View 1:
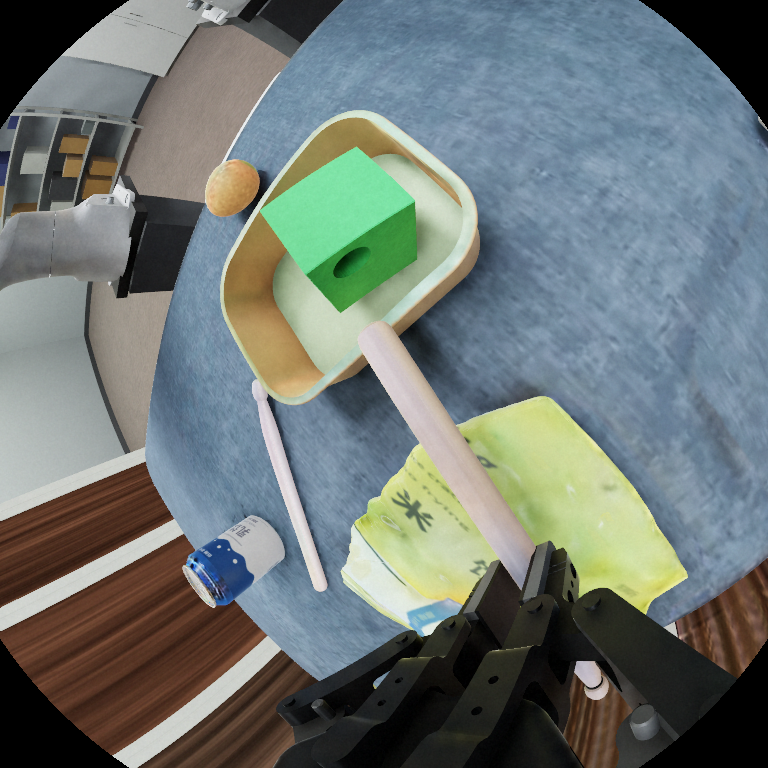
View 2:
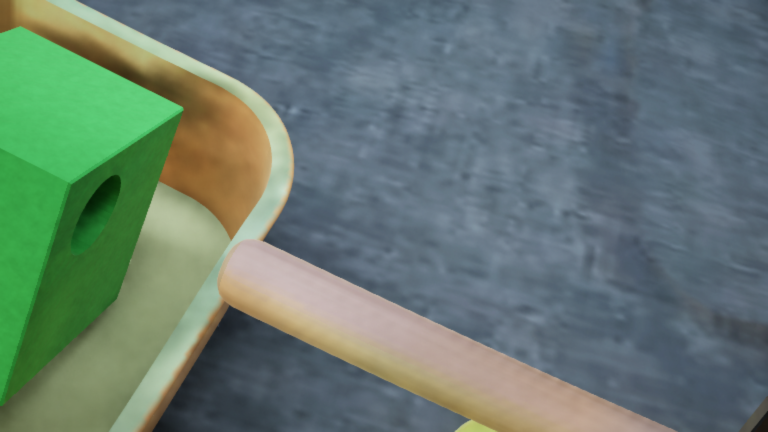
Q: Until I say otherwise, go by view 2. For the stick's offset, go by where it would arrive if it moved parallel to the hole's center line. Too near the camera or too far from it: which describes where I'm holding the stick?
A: Too near the camera.

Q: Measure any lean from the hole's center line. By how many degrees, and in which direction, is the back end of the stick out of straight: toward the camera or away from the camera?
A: 3.4°, toward the camera

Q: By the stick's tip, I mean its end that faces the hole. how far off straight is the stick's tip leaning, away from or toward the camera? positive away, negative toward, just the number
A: +3.4°

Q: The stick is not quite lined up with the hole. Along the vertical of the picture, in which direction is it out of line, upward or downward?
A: Upward

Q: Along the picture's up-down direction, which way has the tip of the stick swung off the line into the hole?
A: Downward

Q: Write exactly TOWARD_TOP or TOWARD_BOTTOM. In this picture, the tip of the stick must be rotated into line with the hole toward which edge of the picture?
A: TOWARD_TOP

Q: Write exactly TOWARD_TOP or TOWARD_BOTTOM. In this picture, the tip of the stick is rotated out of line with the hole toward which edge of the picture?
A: TOWARD_BOTTOM
